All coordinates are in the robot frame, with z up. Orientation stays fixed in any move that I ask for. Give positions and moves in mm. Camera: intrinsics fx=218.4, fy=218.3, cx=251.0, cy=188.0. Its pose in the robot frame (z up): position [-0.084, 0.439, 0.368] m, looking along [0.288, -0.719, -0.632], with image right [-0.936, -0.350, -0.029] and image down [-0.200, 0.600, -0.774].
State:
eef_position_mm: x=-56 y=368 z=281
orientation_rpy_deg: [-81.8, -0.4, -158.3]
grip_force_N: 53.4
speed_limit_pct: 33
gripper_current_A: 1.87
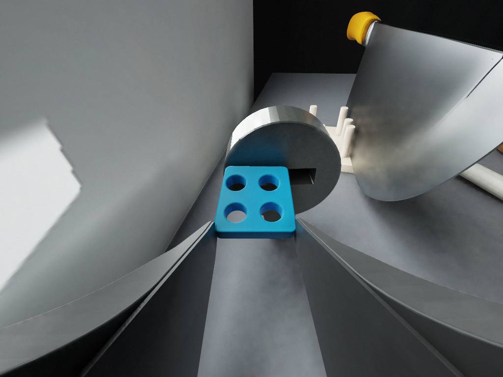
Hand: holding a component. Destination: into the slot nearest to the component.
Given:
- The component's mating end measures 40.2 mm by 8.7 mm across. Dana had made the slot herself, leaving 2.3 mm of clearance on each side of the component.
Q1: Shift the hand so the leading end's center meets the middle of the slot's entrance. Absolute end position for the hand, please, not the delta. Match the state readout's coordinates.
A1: x=-71 y=359 z=273
